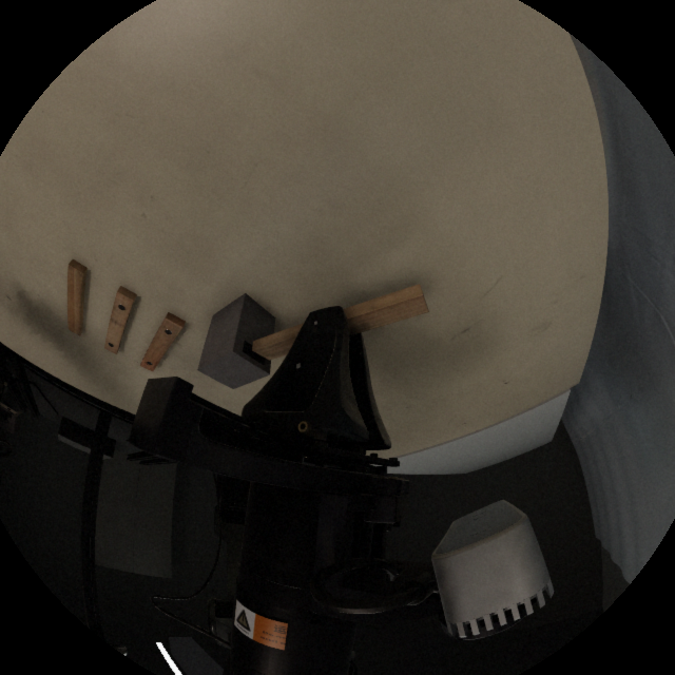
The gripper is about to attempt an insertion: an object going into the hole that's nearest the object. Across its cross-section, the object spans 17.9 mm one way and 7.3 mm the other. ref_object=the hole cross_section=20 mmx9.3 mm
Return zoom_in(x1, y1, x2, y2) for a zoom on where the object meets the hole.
zoom_in(210, 280, 320, 390)
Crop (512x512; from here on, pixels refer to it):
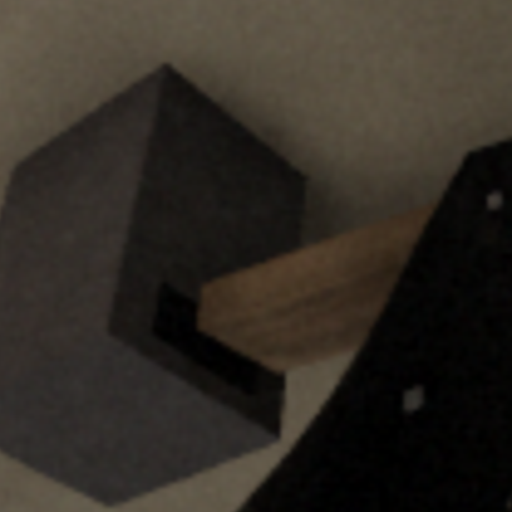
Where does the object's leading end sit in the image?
(240, 330)
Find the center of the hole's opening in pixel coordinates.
(208, 340)
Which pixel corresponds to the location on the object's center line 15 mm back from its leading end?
(321, 304)
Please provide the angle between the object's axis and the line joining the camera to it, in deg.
52
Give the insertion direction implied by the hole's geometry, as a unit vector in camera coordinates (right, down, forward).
[-0.85, 0.36, 0.38]
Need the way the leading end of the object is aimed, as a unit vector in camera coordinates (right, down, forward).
[-0.89, 0.27, 0.36]
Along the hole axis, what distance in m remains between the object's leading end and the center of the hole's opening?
0.002 m
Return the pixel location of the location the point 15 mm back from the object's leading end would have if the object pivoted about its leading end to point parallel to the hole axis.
(316, 294)
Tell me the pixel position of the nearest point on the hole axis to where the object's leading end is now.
(216, 335)
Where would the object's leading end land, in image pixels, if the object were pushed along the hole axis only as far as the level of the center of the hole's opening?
(231, 334)
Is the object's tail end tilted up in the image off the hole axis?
no
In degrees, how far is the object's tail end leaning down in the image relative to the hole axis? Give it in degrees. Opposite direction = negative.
+6
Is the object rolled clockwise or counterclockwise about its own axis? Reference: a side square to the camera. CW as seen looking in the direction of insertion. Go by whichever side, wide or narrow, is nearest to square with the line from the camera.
clockwise
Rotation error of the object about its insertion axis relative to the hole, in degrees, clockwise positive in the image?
-7
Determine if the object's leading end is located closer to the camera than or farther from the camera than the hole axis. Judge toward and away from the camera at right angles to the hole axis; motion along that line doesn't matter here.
farther
